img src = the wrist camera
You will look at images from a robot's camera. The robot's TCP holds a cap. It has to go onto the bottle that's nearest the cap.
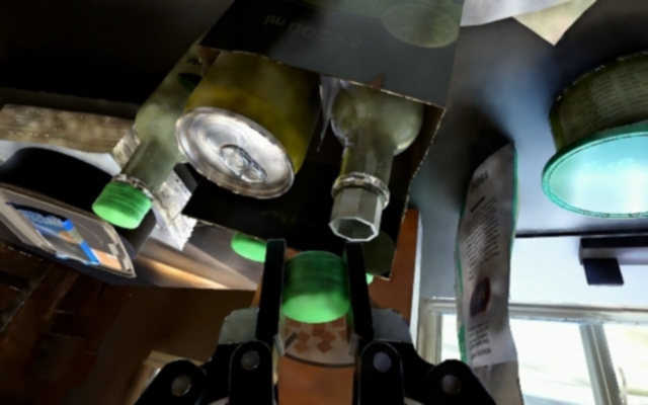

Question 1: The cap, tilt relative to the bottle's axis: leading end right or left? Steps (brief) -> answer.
Leading end at (314, 267)
10 mm back along its center line: (315, 291)
If it were straight, that would be at (308, 292)
The difference has a component of 6.2 px right
At about 2.7 px/mm, that's 6.2 / 2.7 = 2.3 mm
Its rear end leans asin(2.3 / 10) = 13° that way, so its leading end points left
Final answer: left
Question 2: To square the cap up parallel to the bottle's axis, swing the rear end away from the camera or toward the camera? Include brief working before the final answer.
If it were straight, the cap would be seen about 69° from end-on
It's seen about 58° from end-on
Its rear end leans 69 - 58 = 11° toward the camera, so its leading end points away from the camera
Final answer: away
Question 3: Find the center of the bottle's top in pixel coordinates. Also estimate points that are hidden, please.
(353, 229)
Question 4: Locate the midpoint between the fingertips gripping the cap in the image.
(314, 252)
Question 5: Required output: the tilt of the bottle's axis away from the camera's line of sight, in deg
61 degrees
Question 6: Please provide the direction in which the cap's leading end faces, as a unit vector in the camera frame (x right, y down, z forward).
[-0.02, -0.73, 0.68]
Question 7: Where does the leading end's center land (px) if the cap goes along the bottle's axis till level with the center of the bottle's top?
(325, 225)
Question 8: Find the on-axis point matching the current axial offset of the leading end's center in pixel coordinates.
(344, 272)
